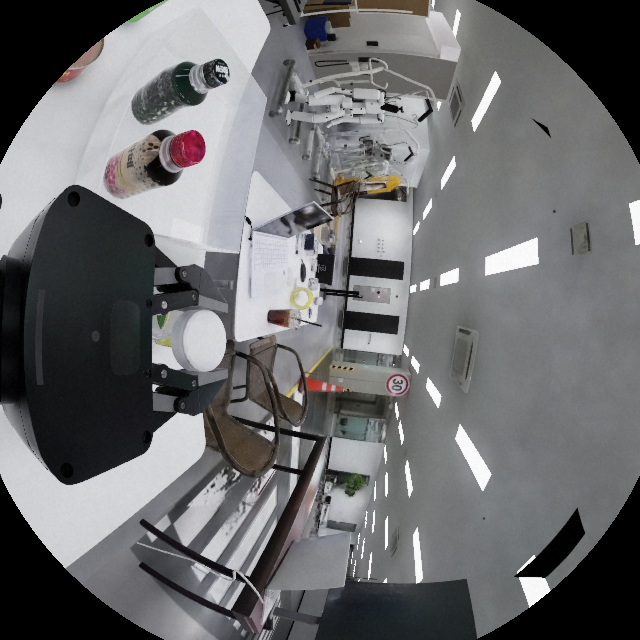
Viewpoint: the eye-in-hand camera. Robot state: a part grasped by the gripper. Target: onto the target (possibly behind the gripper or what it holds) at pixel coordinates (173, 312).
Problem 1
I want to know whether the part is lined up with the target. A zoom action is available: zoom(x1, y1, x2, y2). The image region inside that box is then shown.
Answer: zoom(110, 270, 260, 420)
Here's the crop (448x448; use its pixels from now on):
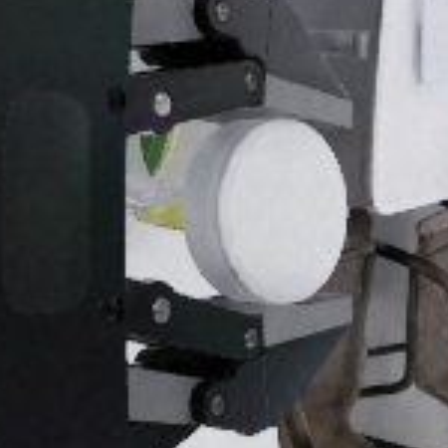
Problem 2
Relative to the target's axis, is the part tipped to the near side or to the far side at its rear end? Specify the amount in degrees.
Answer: 9° to the near side
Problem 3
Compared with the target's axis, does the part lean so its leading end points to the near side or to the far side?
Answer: far side
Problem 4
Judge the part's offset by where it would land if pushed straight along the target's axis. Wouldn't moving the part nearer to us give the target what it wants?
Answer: Yes
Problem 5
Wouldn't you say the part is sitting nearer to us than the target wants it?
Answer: No
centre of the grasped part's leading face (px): (252, 210)
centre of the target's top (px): (191, 127)
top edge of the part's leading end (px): (258, 119)
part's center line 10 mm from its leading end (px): (283, 211)
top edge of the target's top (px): (205, 50)
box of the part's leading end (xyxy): [181, 119, 312, 302]
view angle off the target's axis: 45°
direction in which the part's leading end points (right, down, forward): [-0.95, 0.04, 0.32]
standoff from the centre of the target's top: 18.4 mm
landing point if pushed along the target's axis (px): (193, 198)
